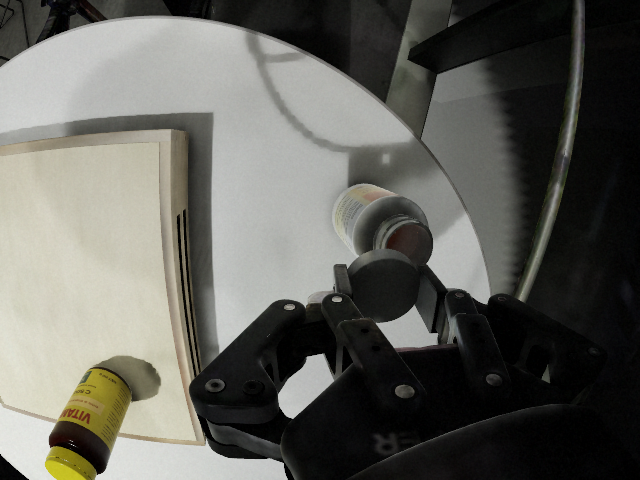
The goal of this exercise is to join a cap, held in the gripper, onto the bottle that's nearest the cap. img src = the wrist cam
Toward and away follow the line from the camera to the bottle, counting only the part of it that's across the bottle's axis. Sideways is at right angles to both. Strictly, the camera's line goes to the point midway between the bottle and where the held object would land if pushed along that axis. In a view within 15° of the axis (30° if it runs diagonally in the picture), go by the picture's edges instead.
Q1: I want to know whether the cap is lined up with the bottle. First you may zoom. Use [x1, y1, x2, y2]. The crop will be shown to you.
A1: [270, 160, 500, 390]
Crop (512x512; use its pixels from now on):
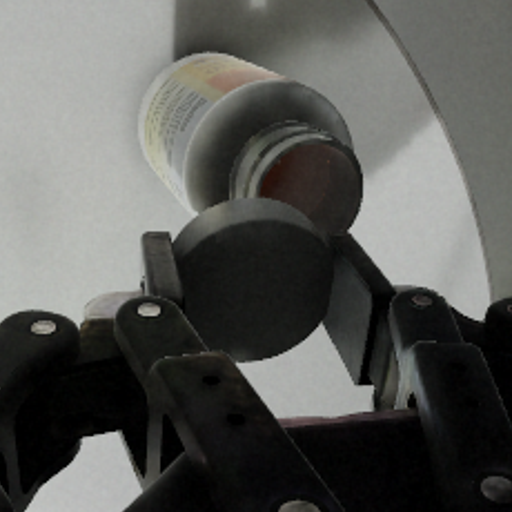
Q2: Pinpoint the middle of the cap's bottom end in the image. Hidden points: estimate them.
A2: (245, 271)
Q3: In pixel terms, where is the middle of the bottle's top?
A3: (310, 199)
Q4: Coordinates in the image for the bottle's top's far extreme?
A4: (346, 235)
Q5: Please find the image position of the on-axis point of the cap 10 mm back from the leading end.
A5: (252, 293)
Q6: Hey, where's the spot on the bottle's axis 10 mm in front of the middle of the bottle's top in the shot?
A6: (326, 210)
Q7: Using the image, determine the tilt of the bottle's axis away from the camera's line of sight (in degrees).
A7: 32 degrees
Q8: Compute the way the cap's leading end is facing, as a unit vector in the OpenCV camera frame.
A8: [-0.02, -0.41, 0.91]
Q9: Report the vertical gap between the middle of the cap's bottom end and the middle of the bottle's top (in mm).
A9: 22 mm
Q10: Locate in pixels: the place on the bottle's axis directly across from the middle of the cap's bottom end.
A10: (347, 227)
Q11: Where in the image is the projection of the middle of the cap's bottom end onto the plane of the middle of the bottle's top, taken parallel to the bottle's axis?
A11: (217, 238)
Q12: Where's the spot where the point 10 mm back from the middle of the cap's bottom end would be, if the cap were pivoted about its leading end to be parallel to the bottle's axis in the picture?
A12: (259, 288)
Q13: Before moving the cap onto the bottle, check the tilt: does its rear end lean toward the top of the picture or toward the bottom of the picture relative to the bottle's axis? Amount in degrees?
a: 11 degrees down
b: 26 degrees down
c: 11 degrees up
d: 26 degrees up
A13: a
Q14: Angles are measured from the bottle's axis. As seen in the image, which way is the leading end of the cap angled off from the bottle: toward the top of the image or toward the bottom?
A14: top
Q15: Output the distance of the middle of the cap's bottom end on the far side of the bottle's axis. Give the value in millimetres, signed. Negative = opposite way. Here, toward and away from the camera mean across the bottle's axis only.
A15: -14
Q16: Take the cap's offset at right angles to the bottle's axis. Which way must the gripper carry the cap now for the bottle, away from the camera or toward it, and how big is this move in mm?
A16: Away from the camera, 14 mm.
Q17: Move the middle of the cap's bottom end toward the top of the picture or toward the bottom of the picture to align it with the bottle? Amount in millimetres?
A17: up, 25 mm
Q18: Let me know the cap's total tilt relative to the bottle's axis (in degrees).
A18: 11 degrees
